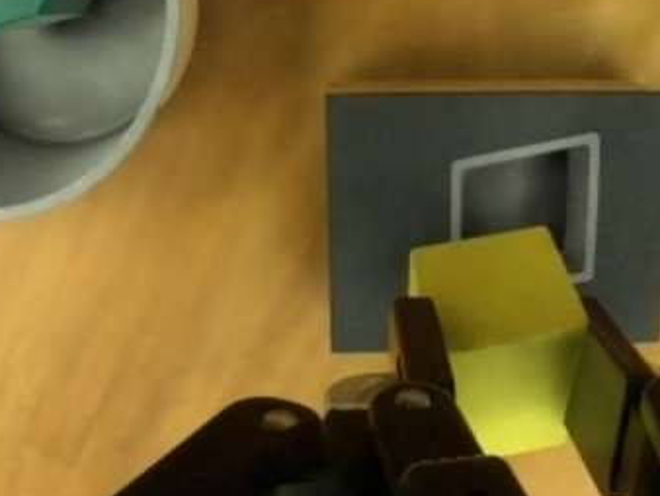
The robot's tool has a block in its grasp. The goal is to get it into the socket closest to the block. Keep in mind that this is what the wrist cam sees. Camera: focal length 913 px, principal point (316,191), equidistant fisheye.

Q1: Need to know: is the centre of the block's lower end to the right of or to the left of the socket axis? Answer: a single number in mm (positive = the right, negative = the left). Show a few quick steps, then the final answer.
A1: Leading end at (474,291), socket at (524,221)
Gap along the axis ≈ 20.0 mm
Pushed straight in, it lands at (462,265)
Its miss has a component of 60.7 px to the left
Scale that way ≈ 4.33 px/mm
Offset = 60.7 / 4.33 = 14.0 mm
Answer: -14.0

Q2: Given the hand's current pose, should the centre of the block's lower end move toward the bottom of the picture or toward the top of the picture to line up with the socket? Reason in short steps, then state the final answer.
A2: Leading end at (474,291), socket at (524,221)
Gap along the axis ≈ 20.0 mm
Pushed straight in, it lands at (462,265)
Its miss has a component of 44.2 px toward the bottom of the picture
Scale that way ≈ 4.29 px/mm
Offset = 44.2 / 4.29 = 10.3 mm
Answer: up

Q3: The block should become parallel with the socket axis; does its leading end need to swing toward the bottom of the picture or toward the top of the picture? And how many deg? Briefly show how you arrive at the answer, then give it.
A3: Leading end at (474,291)
30 mm back along its center line: (496,390)
If it were straight, that would be at (497,342)
The difference has a component of 52.6 px toward the bottom of the picture
At about 5.22 px/mm, that's 52.6 / 5.22 = 10.1 mm
Its back end leans asin(10.1 / 30) = 20° that way, so its leading end points toward the top of the picture
Answer: down, 20°

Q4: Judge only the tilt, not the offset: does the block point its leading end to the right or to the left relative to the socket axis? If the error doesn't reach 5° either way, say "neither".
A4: neither

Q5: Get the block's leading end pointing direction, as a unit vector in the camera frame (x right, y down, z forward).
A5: [0.00, -0.51, 0.86]

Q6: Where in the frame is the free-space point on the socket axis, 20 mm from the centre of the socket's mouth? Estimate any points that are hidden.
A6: (543,243)

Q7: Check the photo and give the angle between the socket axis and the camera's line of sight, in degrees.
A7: 17°

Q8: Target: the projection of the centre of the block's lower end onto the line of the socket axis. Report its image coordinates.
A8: (543,243)
